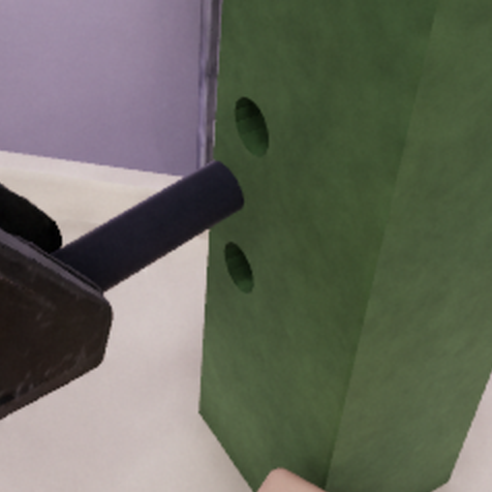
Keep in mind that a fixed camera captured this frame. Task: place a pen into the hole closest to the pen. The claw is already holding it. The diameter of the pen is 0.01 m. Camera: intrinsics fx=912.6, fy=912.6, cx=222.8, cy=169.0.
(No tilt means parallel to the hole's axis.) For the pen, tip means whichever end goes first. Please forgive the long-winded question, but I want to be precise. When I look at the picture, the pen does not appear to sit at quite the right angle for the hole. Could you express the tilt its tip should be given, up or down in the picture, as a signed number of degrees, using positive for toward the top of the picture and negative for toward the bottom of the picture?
-9.5°

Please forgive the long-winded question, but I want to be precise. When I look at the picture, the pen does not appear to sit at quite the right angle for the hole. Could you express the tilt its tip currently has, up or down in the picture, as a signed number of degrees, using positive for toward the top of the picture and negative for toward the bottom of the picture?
+9.5°

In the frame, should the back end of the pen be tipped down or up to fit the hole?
up

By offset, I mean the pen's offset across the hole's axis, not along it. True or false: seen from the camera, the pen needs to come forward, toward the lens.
False

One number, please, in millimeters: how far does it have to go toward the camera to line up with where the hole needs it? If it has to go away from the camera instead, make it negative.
-4 mm

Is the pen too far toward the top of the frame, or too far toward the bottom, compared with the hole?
Too far toward the bottom

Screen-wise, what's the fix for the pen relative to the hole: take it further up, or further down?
Take it further up on the screen.
